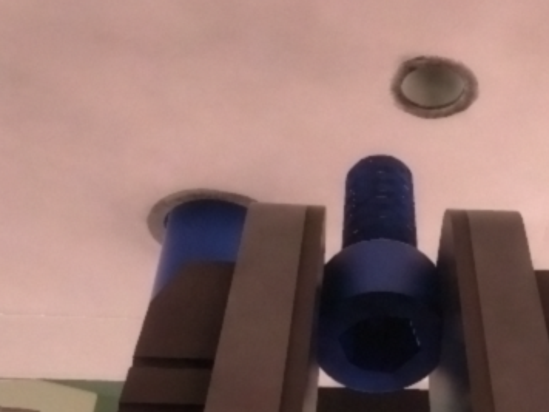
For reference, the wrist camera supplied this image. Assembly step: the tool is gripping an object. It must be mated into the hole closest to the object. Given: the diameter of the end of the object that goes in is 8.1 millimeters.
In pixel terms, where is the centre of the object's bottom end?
[379, 181]
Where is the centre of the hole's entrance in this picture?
[432, 88]
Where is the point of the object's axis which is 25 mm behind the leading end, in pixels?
[379, 322]
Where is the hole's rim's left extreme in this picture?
[401, 88]
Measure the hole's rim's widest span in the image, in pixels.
63 px
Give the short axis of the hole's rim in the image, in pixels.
44 px
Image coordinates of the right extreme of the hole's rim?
[464, 88]
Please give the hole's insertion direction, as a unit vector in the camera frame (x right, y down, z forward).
[-0.04, -0.76, 0.65]
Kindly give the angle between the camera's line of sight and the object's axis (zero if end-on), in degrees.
32°
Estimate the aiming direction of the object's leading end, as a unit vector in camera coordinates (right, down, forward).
[-0.08, -0.48, 0.87]
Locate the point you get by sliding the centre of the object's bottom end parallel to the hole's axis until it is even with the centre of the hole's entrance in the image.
[381, 70]
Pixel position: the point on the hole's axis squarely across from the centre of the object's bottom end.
[436, 198]
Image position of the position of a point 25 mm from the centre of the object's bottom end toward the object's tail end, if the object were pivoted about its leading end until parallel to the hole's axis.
[374, 376]
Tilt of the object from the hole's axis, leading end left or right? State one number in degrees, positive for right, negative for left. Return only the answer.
-2
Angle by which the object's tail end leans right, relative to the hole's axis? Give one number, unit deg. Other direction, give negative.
2
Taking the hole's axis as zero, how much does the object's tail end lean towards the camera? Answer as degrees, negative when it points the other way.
20
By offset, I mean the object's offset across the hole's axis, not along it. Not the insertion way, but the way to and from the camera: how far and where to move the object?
3.7 mm farther from the camera
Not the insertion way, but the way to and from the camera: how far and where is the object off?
3.7 mm too close to the camera
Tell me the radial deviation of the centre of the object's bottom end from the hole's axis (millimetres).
7.9 mm
